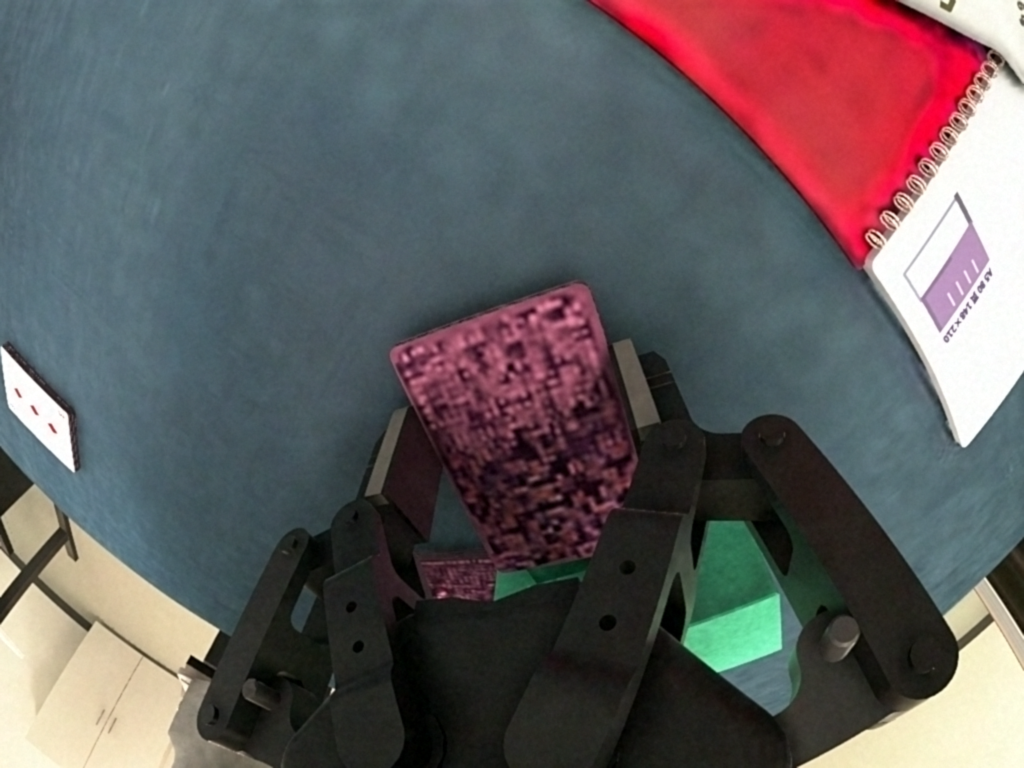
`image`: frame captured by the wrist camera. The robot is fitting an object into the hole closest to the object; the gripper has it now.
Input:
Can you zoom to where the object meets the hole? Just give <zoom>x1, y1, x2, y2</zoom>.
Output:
<zoom>350, 240, 780, 670</zoom>
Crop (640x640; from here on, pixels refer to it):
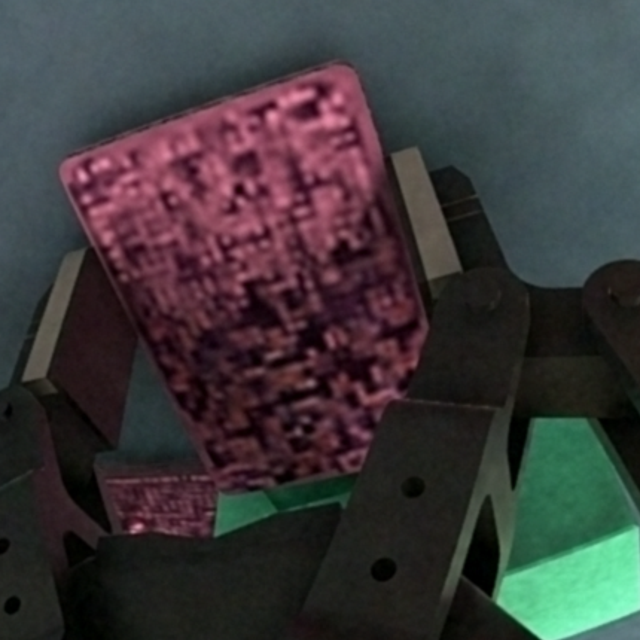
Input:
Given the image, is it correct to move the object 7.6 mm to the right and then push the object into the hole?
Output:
No. Swing the object's back end 7° to the left and 3° toward the viewer, pivoting on its leading end. Then make that move, and slide it straight in.
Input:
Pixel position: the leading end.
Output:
[339, 467]
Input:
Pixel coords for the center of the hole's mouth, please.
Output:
[376, 469]
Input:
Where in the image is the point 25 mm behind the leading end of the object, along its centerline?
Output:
[308, 389]
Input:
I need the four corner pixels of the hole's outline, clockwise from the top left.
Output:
[261, 489], [494, 414], [503, 441], [260, 516]
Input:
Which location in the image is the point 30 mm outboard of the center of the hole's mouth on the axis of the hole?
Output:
[332, 388]
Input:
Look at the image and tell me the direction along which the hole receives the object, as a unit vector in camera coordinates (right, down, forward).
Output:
[0.44, 0.81, 0.38]
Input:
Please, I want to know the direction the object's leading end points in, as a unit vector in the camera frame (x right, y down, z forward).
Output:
[0.35, 0.88, 0.32]
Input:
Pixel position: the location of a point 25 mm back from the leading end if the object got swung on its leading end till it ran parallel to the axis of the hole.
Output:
[297, 398]
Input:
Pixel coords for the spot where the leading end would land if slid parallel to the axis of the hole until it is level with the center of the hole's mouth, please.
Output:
[349, 484]
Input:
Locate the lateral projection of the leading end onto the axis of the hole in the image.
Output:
[367, 452]
